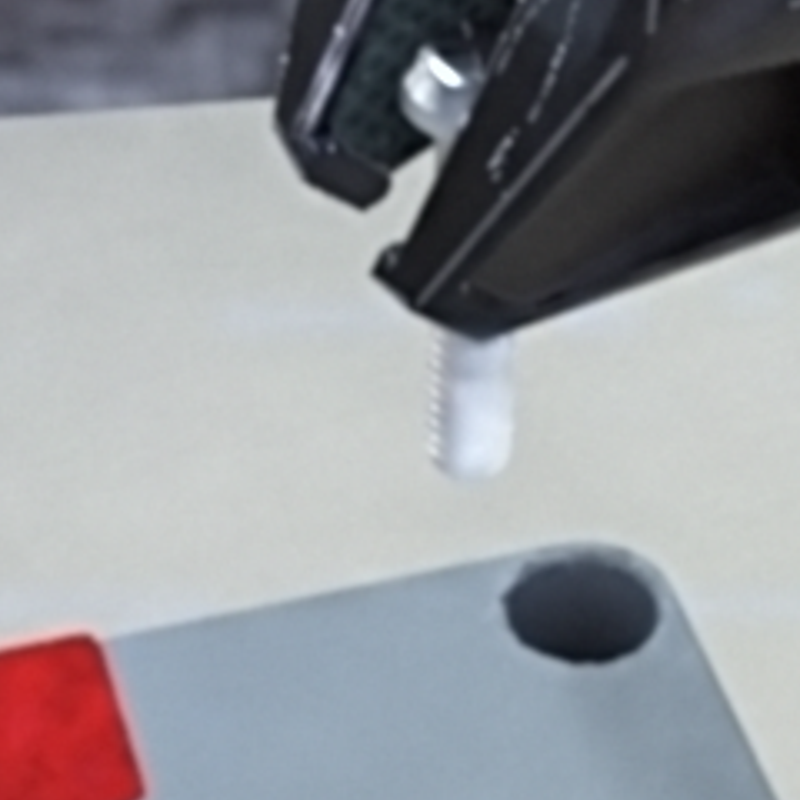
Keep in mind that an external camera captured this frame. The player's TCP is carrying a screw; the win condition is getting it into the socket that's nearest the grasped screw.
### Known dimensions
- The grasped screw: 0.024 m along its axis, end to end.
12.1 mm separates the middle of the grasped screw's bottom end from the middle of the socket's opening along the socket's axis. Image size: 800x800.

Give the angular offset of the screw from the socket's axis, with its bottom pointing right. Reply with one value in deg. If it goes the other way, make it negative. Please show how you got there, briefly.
Bottom at [467, 461]
20 mm back along its center line: [479, 120]
If it were straight, that would be at [463, 139]
The difference has a component of 15.6 px right
At about 21.83 px/mm, that's 15.6 / 21.83 = 0.7 mm
Its back end leans asin(0.7 / 20) = 2° that way, so its bottom points left
Final answer: -2

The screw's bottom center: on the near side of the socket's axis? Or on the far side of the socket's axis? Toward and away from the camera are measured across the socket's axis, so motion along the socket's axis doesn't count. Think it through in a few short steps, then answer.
Bottom at [467, 461], socket at [583, 607]
Gap along the axis ≈ 12.1 mm
Pushed straight in, it lands at [470, 632]
Its miss has a component of 25.8 px to the near side
Scale that way ≈ 13.49 px/mm
Offset = 25.8 / 13.49 = 1.9 mm
Final answer: Near side

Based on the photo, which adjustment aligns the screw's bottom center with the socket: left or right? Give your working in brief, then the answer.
Bottom at [467, 461], socket at [583, 607]
Gap along the axis ≈ 12.1 mm
Pushed straight in, it lands at [470, 632]
Its miss has a component of 112.7 px left
Scale that way ≈ 19.2 px/mm
Offset = 112.7 / 19.2 = 5.9 mm
Final answer: Right

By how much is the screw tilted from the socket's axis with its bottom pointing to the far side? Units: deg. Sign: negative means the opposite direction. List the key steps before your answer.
Bottom at [467, 461]
20 mm back along its center line: [479, 120]
If it were straight, that would be at [463, 139]
The difference has a component of 19.9 px to the far side
At about 13.46 px/mm, that's 19.9 / 13.46 = 1.5 mm
Its back end leans asin(1.5 / 20) = 4° that way, so its bottom points to the near side
Final answer: -4
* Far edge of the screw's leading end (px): [468, 434]
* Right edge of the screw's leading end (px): [511, 463]
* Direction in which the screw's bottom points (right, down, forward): [-0.10, 0.73, 0.68]
